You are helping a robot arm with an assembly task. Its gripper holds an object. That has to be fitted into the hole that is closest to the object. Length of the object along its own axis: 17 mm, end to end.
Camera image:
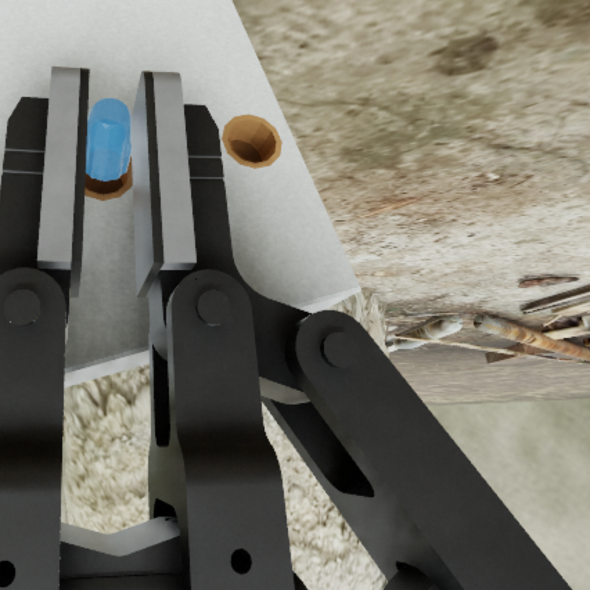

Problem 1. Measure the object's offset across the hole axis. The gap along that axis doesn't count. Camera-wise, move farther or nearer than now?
Nearer
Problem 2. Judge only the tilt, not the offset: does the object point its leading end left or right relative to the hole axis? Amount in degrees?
right, 2°
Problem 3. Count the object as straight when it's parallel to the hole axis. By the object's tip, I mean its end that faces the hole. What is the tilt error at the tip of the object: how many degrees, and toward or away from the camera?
9° toward the camera
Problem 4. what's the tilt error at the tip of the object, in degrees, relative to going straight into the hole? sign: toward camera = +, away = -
+9°
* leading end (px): [104, 161]
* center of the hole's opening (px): [102, 170]
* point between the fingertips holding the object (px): [112, 127]
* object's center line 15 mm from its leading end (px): [110, 117]
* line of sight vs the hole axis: 27°
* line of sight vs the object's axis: 37°
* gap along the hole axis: 3 mm
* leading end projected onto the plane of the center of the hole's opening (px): [103, 167]
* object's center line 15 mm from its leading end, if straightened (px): [110, 127]
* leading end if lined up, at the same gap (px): [104, 164]
